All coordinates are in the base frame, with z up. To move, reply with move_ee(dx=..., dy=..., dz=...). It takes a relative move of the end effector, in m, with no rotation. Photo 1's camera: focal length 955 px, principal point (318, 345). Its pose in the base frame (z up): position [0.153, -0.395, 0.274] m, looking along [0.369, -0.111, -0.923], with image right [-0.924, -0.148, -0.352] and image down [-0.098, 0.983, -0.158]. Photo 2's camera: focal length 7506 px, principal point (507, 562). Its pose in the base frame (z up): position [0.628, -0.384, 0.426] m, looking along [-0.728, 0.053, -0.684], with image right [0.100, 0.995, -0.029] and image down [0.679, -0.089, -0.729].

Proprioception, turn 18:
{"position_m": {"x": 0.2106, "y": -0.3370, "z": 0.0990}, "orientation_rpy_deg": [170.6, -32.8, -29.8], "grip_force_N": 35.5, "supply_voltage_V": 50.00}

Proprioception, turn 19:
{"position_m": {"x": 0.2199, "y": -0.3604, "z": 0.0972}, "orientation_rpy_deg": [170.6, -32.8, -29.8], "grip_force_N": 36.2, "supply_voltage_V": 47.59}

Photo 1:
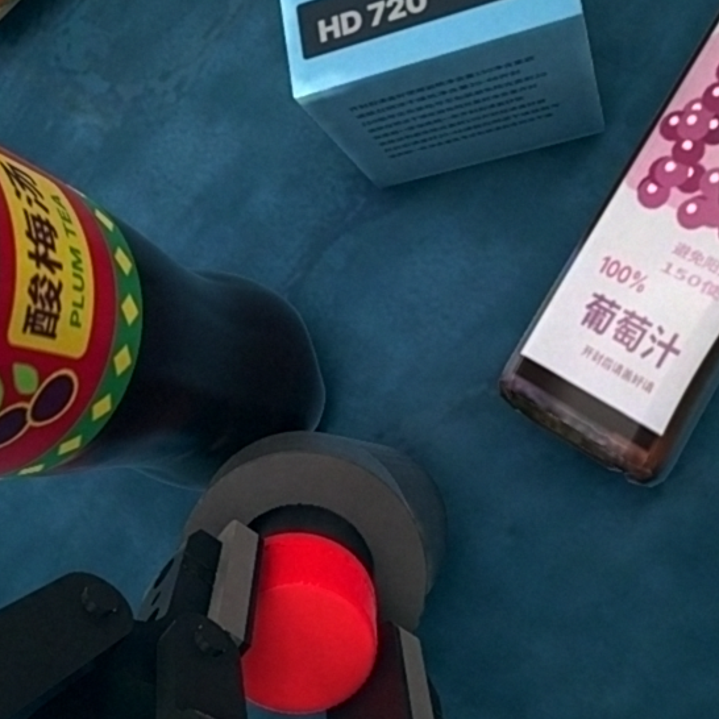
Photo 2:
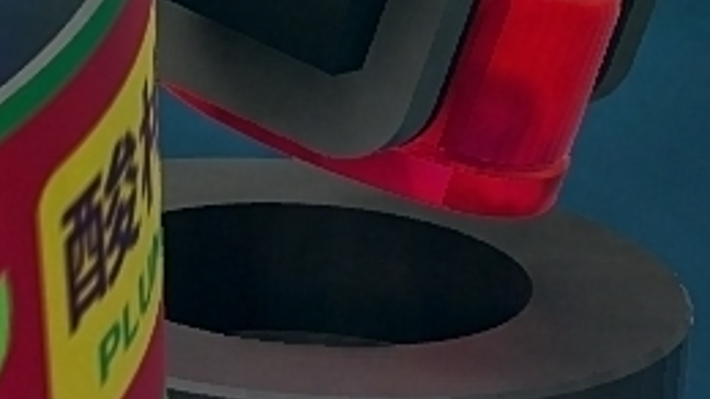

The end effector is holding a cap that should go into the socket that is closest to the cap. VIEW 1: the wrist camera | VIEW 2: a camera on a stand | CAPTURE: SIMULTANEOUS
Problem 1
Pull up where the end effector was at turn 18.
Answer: {"x": 0.2106, "y": -0.3370, "z": 0.0990}
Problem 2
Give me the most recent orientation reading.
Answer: [170.6, -32.8, -29.8]
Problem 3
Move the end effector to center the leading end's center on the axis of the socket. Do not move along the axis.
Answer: move_ee(dx=-0.0003, dy=-0.0017, dz=0.0001)
